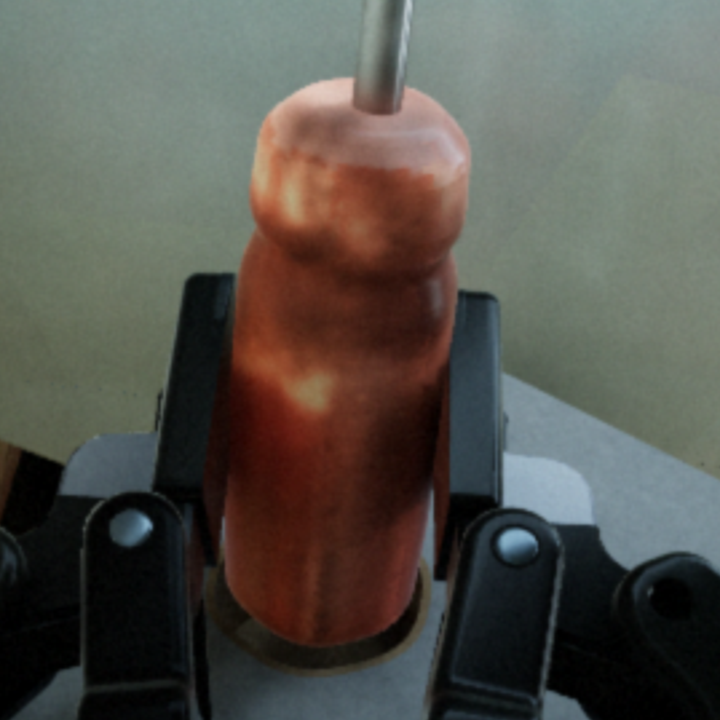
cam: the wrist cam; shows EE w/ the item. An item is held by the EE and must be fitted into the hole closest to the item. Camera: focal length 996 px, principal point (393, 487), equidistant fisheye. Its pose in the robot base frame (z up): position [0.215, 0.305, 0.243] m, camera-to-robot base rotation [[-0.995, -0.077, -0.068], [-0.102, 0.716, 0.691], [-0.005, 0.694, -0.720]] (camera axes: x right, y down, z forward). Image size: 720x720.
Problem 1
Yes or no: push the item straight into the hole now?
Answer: Yes. It's lined up and straight, so slide it straight in.
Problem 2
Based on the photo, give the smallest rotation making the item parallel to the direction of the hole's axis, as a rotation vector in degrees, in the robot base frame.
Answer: [1, 0, 1]
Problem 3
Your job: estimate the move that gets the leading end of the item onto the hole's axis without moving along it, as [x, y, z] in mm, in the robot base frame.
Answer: [0.2, 0.0, 0.4]
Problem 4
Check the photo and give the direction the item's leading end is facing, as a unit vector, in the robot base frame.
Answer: [0.01, 1.00, -0.02]
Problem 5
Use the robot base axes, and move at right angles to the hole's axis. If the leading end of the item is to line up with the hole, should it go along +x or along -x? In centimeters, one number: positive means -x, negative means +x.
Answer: -0.02
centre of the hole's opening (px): (319, 584)
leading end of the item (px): (320, 581)
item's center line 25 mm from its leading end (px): (330, 479)
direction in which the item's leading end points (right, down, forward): [-0.11, 0.70, 0.70]
